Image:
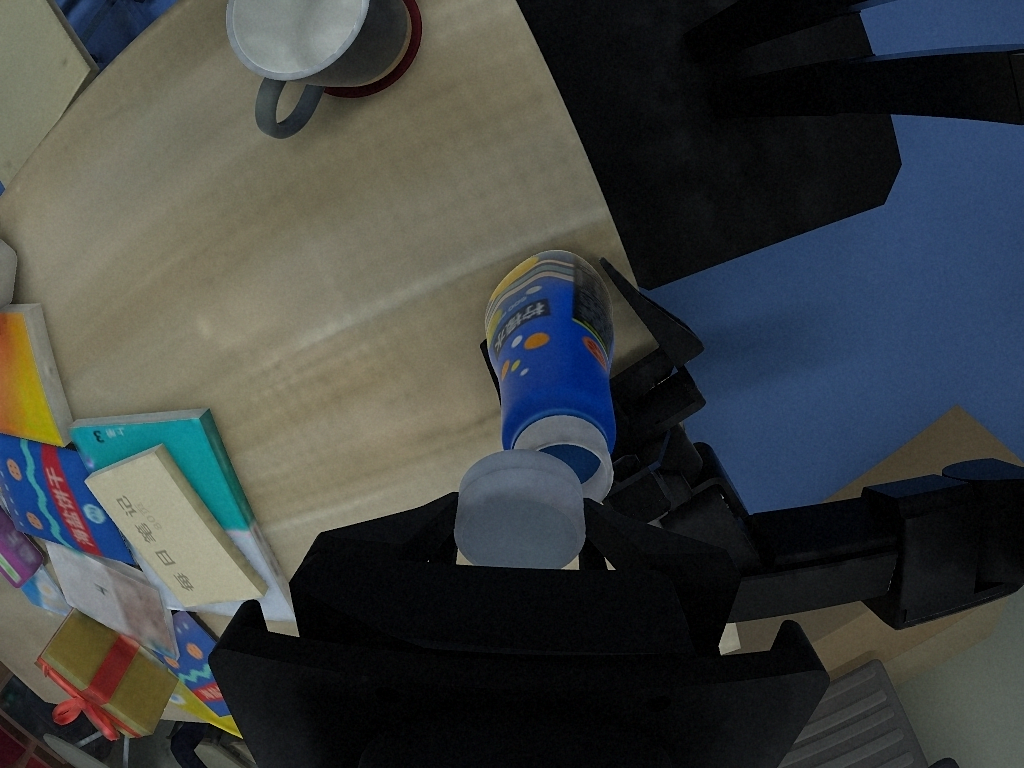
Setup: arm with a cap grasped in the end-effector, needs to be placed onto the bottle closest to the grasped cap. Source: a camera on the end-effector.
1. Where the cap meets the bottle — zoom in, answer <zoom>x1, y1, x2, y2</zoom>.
<zoom>430, 280, 770, 620</zoom>
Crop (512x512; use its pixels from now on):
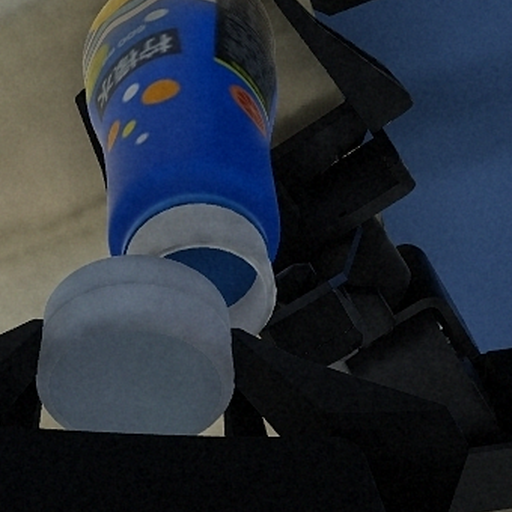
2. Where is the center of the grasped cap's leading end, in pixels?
[136, 325]
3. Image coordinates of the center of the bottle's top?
[199, 303]
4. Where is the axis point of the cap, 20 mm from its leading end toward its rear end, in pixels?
[135, 392]
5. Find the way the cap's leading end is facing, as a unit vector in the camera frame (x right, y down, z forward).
[0.03, -0.51, 0.86]
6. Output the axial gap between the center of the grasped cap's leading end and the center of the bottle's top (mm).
5.8 mm
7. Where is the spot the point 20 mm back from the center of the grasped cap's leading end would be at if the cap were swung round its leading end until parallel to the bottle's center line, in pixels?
[134, 386]
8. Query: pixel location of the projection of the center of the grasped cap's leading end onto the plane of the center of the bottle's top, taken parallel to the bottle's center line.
[136, 309]
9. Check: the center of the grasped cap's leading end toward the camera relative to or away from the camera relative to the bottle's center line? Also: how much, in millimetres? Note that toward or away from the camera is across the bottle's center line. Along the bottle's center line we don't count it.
Away, 1.3 mm
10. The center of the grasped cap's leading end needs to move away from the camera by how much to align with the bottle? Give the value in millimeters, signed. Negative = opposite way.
-1.3
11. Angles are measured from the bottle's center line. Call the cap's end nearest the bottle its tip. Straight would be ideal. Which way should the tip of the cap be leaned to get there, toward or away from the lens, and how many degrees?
Away from the lens, 5°
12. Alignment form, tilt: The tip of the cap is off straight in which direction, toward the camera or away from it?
The tip is off straight by 5° toward the camera.
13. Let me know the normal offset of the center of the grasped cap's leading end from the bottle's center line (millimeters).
14.3 mm
